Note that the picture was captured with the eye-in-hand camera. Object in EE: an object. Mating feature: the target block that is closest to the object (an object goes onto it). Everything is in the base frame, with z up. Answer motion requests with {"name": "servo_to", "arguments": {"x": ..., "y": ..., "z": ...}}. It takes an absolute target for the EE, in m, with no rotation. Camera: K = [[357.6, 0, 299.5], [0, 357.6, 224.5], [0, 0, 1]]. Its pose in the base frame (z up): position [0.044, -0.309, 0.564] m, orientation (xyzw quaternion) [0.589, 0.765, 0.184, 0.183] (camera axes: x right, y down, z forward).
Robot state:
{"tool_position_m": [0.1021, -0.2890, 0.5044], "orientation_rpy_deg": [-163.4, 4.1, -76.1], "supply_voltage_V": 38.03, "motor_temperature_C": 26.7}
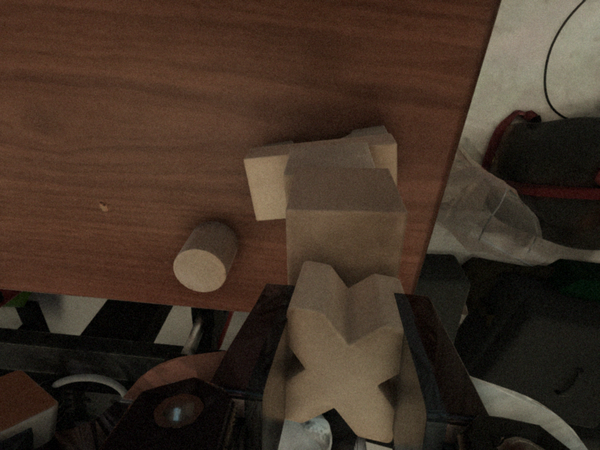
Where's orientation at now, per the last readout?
[-163.4, 4.1, -76.1]

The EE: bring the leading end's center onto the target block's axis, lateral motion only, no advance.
{"name": "servo_to", "arguments": {"x": 0.0924, "y": -0.2915, "z": 0.5044}}

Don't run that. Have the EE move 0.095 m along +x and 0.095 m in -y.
{"name": "servo_to", "arguments": {"x": 0.1971, "y": -0.3840, "z": 0.5044}}
